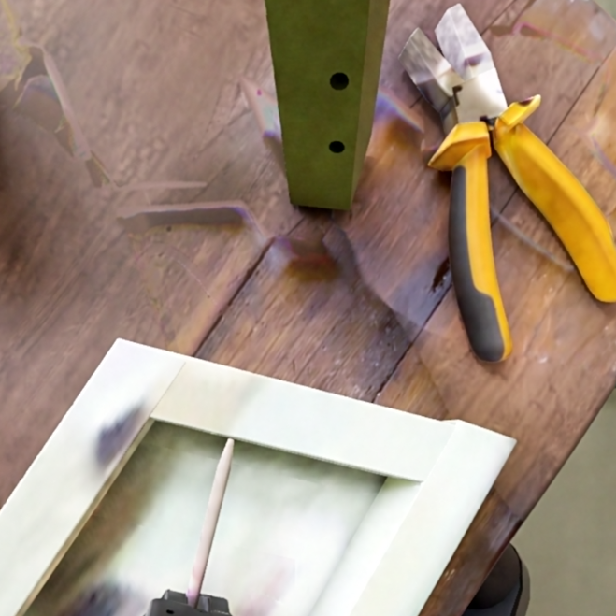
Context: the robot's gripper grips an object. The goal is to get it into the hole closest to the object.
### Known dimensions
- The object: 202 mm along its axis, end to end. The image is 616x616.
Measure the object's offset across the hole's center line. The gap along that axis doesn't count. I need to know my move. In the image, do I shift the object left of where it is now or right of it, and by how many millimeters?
Right of it, 1.8 mm
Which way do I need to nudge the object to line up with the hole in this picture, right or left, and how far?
Right, 1.8 mm
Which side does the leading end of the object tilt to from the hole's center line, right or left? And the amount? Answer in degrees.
Left, 3°
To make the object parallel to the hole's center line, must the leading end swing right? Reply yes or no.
Yes
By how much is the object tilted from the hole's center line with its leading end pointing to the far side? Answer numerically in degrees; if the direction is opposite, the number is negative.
-4
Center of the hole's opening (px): (339, 81)
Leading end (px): (231, 439)
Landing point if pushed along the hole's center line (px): (334, 80)
